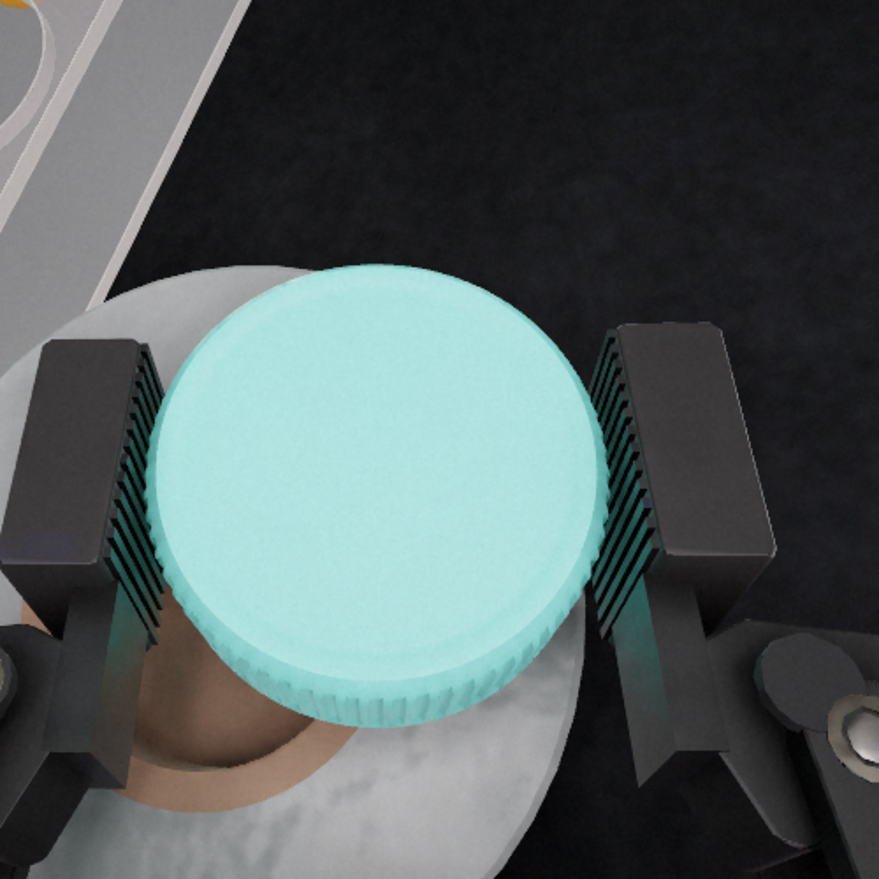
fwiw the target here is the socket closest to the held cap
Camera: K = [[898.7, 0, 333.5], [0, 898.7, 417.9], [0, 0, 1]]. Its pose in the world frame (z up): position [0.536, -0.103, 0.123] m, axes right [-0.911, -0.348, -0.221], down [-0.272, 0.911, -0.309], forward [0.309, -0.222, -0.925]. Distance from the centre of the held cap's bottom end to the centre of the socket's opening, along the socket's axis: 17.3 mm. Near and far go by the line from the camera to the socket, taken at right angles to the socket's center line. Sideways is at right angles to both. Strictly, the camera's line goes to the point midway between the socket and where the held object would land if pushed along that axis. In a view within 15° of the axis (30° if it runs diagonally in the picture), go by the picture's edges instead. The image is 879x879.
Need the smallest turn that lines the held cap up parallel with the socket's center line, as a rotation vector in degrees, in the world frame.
[-8, 8, 0]
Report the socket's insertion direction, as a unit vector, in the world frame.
[0.00, 0.00, -1.00]
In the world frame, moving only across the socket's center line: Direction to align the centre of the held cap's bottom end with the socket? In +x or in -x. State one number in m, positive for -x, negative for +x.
-0.0187
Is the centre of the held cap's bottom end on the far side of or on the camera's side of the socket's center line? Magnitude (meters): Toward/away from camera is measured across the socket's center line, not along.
0.0164 m to the camera's side
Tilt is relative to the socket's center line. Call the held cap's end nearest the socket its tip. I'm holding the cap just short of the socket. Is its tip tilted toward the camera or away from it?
Away from the camera.
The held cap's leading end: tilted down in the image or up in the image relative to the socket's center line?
down
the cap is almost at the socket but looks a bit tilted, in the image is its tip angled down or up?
its tip is angled down.
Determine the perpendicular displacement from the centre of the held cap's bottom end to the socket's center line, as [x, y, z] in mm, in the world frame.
[18.7, 11.3, 0.0]
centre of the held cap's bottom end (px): (374, 513)
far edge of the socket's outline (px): (81, 516)
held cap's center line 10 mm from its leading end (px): (373, 472)
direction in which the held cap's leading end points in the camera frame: [0.05, 0.39, 0.92]
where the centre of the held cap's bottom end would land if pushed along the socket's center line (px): (405, 549)
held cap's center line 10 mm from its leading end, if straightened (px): (350, 484)
